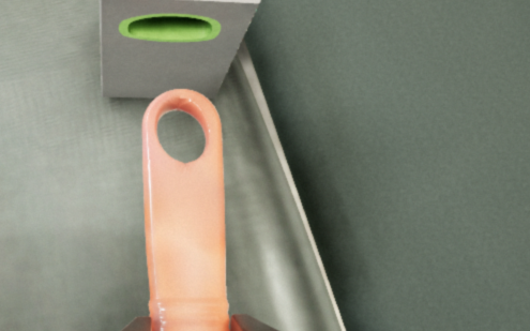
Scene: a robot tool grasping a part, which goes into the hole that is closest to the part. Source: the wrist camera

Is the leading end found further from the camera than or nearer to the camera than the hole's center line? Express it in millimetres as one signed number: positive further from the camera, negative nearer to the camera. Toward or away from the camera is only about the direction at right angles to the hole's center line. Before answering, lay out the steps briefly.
Leading end at [180, 93], hole at [170, 28]
Gap along the axis ≈ 20.0 mm
Pushed straight in, it lands at [176, 36]
Its miss has a component of 8.5 px further from the camera
Scale that way ≈ 2.24 px/mm
Offset = 8.5 / 2.24 = 3.8 mm
Final answer: 3.8

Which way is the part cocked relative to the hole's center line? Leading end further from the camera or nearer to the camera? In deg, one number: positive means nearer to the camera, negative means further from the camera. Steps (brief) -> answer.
If it were straight, the part would be seen about 59° from end-on
It's seen about 56° from end-on
Its rear end leans 59 - 56 = 3° nearer to the camera, so its leading end points further from the camera
Final answer: -3

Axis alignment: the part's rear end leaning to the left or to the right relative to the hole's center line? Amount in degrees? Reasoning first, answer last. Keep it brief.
Leading end at [180, 93]
50 mm back along its center line: [191, 250]
If it were straight, that would be at [189, 252]
The difference has a component of 1.9 px to the right
At about 3.53 px/mm, that's 1.9 / 3.53 = 0.5 mm
Its rear end leans asin(0.5 / 50) = 1° that way, so its leading end points to the left
Final answer: right, 1°
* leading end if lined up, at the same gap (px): [173, 86]
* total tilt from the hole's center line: 2°
